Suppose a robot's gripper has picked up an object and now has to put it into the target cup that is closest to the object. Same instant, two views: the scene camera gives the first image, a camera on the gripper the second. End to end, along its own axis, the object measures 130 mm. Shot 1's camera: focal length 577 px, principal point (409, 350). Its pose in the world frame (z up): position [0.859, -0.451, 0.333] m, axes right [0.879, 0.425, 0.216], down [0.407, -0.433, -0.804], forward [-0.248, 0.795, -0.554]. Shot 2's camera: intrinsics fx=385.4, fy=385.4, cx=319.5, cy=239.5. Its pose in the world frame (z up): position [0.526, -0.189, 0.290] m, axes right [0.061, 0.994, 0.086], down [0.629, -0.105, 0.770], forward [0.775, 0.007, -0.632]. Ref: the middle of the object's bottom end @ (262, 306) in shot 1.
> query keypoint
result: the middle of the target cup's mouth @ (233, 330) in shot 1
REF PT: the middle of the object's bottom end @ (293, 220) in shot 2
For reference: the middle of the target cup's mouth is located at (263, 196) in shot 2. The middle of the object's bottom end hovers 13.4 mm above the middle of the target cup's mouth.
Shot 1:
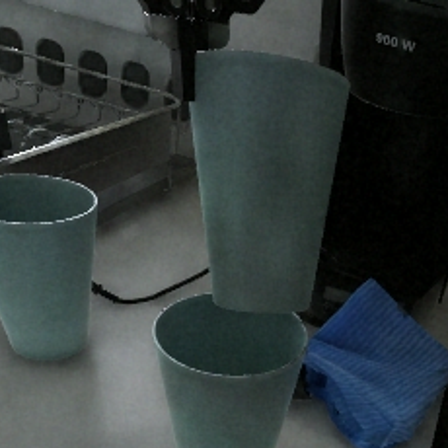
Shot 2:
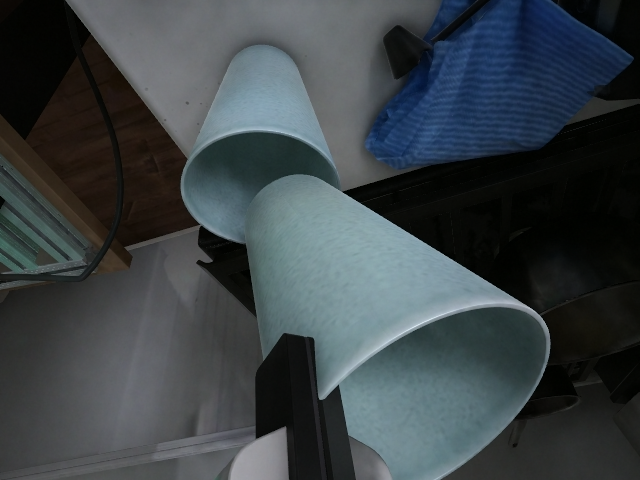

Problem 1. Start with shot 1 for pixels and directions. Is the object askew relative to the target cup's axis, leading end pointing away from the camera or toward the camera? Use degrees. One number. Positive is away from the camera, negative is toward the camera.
-24

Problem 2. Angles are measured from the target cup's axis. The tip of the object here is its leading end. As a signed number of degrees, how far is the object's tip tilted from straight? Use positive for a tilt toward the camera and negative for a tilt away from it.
+24°

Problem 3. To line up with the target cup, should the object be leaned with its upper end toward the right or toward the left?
Its upper end should be leaned toward the right.

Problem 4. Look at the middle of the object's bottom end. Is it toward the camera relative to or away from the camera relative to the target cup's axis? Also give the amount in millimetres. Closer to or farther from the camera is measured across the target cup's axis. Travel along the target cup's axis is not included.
Away, 8.2 mm
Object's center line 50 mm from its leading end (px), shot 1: (265, 221)
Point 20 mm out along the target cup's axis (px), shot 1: (235, 301)
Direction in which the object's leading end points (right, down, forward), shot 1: [-0.08, 0.98, 0.20]
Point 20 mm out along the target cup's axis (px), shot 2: (262, 223)
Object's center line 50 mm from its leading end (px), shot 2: (326, 270)
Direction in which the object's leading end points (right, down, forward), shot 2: [-0.36, -0.50, 0.79]
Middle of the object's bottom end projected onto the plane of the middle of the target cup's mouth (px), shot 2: (292, 203)
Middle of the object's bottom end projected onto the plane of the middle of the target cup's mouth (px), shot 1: (260, 325)

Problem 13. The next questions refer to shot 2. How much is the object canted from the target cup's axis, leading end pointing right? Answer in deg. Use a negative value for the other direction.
-15

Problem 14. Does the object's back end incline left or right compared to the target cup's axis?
Right

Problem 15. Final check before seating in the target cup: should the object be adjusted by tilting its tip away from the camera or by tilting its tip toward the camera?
It should be adjusted by tilting its tip 19° toward the camera.

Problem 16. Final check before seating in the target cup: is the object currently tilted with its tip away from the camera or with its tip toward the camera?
It is tilted with its tip 19° away from the camera.
